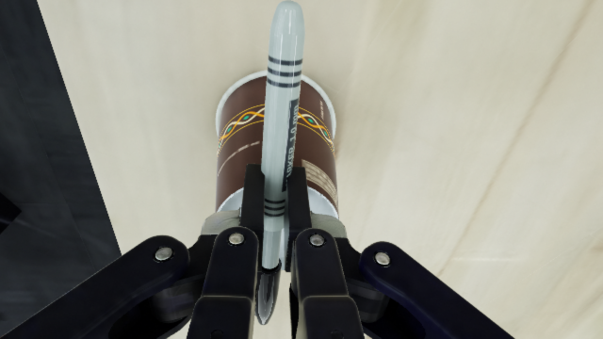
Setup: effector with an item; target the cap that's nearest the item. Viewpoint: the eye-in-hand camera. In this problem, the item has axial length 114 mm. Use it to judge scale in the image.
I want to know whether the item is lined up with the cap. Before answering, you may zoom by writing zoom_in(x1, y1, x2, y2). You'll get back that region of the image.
zoom_in(210, 210, 310, 310)
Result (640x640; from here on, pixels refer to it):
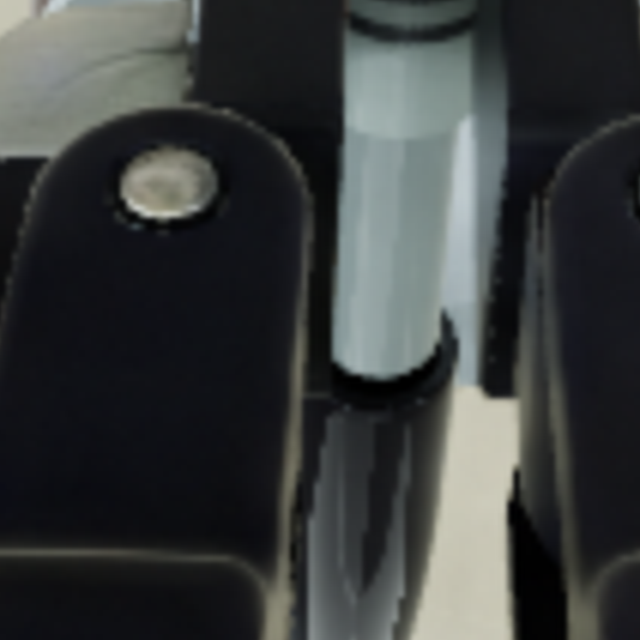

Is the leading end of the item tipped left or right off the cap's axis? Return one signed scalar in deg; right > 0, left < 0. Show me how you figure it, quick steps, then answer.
Leading end at [380, 329]
30 mm back along its center line: [403, 37]
If it were straight, that would be at [409, 35]
The difference has a component of 5.7 px left
At about 14.77 px/mm, that's 5.7 / 14.77 = 0.4 mm
Its back end leans asin(0.4 / 30) = 1° that way, so its leading end points right
Final answer: 1

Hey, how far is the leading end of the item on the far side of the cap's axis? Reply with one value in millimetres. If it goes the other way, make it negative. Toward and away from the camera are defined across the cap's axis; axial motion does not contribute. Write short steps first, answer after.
Leading end at [380, 329], cap at [377, 341]
Gap along the axis ≈ 3.8 mm
Pushed straight in, it lands at [377, 361]
Its miss has a component of 20.1 px toward the camera
Scale that way ≈ 10.45 px/mm
Offset = 20.1 / 10.45 = 1.9 mm
Final answer: -1.9

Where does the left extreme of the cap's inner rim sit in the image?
[310, 336]

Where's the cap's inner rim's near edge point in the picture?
[372, 397]

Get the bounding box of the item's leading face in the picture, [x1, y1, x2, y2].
[320, 282, 439, 377]

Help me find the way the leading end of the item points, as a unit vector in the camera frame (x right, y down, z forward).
[-0.11, 0.82, 0.56]
